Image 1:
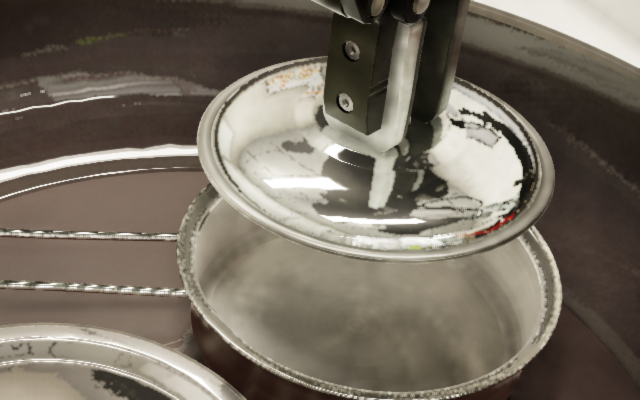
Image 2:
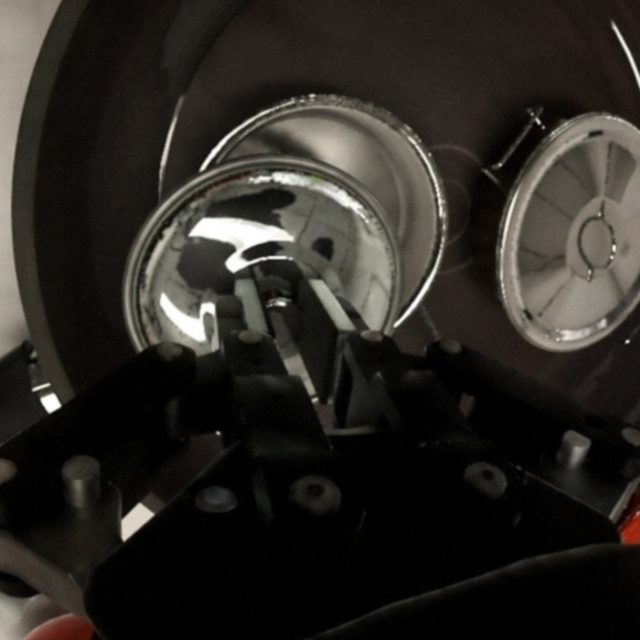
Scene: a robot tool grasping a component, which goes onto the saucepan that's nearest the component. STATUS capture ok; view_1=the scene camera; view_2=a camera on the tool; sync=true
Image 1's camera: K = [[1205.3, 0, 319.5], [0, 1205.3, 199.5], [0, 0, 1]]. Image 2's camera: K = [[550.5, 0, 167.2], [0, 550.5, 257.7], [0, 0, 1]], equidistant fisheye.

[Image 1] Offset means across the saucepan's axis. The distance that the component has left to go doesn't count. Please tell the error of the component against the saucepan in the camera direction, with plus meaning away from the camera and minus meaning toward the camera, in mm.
+26.1 mm
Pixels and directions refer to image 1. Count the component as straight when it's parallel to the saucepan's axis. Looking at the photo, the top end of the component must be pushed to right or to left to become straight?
right
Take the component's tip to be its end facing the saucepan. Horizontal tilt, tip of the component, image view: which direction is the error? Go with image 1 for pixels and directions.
Right
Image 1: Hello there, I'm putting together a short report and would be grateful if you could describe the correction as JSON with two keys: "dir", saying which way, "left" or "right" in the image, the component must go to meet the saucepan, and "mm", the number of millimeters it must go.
{"dir": "right", "mm": 3.8}
